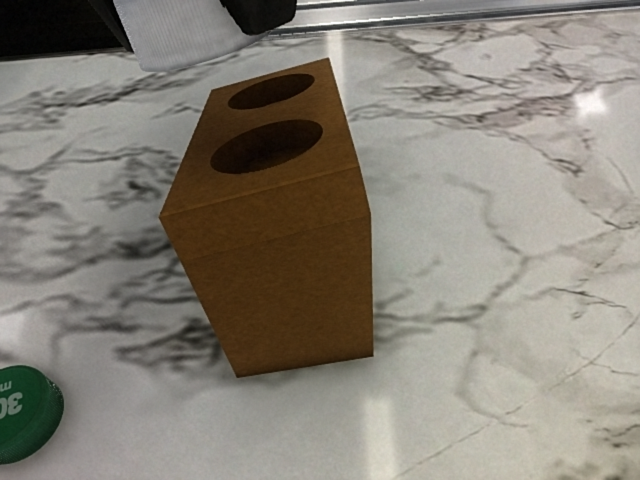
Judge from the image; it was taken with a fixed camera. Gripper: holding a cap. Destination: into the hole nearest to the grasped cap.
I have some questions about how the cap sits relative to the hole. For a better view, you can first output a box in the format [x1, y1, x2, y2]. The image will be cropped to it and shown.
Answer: [90, 0, 470, 380]
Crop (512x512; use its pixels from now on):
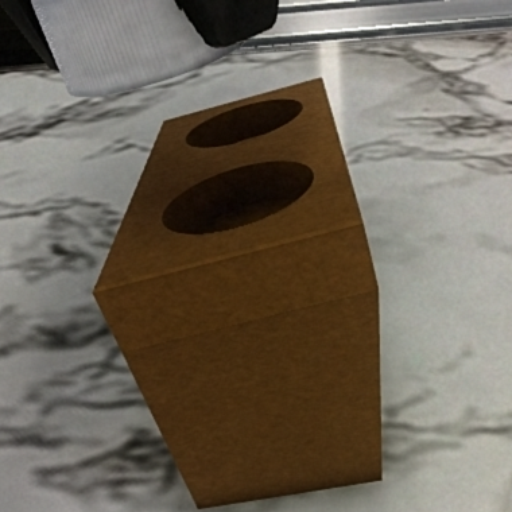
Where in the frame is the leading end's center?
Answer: (158, 63)
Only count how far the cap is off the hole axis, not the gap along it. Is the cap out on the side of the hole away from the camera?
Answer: No
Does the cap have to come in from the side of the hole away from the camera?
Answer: No
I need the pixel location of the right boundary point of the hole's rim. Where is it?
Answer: (311, 170)
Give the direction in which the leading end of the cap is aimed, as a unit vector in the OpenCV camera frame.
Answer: [0.24, 0.81, 0.53]
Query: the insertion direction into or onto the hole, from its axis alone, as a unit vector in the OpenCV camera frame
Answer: [0.25, 0.81, 0.53]
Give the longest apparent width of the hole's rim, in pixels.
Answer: 159 px
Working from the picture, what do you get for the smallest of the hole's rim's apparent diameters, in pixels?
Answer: 57 px
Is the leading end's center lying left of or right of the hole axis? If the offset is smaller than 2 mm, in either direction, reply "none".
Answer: Left
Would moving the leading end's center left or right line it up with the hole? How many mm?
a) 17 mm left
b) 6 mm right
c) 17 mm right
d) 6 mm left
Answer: b
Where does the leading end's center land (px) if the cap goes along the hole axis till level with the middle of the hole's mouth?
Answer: (217, 226)
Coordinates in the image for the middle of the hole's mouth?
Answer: (237, 194)
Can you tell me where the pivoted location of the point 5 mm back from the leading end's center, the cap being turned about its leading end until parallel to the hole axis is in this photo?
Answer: (146, 32)
